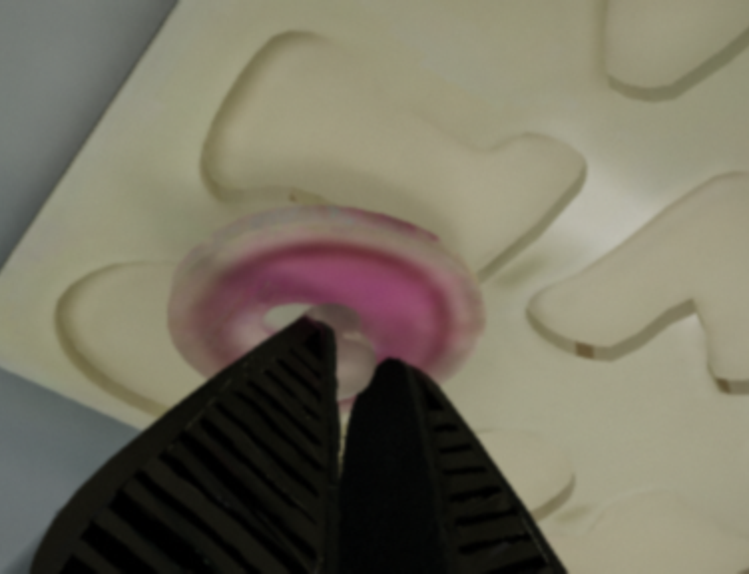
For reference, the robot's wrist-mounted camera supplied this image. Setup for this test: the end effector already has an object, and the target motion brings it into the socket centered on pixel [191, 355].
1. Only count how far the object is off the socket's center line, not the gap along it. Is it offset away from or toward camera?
Toward
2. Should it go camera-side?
No.
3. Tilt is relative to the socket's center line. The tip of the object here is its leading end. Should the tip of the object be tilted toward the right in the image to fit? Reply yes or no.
yes
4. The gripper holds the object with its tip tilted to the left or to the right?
The tip is tilted to the left.
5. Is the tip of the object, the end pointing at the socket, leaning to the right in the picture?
No
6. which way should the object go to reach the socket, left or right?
left
